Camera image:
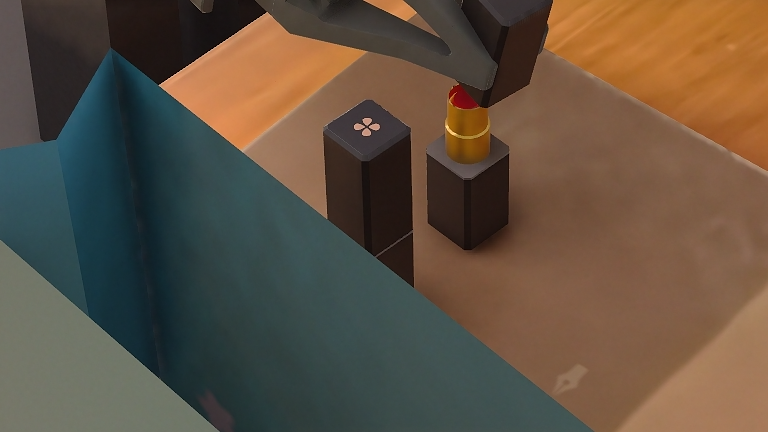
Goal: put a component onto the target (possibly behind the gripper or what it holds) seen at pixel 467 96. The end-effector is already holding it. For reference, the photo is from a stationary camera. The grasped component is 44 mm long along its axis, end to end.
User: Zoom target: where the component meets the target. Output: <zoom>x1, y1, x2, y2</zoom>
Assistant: <zoom>390, 0, 550, 160</zoom>
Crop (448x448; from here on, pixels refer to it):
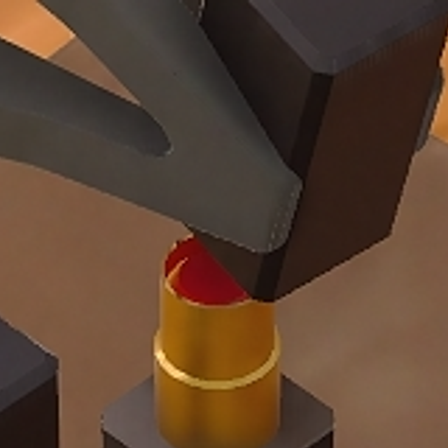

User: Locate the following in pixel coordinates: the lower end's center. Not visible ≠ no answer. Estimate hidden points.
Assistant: (274, 206)

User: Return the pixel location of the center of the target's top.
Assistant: (217, 269)

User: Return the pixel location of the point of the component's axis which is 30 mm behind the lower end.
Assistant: (317, 46)

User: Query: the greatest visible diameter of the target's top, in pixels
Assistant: 116 px

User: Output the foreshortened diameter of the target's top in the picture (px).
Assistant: 79 px

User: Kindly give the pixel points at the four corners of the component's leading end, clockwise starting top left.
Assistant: (147, 184), (287, 105), (401, 229), (260, 310)

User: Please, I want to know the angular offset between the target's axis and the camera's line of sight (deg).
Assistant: 46.3°

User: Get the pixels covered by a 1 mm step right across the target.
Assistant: 8.8

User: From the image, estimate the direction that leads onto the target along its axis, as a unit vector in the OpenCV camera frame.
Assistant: [0.02, 0.69, 0.72]

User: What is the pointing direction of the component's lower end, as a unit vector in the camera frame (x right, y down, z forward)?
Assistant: [-0.13, 0.55, 0.82]

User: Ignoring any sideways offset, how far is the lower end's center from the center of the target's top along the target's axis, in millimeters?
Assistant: 8.5 mm

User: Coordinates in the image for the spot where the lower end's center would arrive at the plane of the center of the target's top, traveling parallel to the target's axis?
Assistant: (274, 261)

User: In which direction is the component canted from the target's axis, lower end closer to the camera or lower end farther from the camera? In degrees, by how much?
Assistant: Farther, 10.2°

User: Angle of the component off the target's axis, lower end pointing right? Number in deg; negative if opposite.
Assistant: -8.9

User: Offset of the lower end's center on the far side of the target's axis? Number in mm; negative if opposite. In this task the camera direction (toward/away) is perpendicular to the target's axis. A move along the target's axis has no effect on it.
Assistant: 1.3

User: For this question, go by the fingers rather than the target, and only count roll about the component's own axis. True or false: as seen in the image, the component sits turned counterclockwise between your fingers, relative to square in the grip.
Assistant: False

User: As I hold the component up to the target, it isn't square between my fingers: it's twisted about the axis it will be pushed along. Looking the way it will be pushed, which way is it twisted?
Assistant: Clockwise
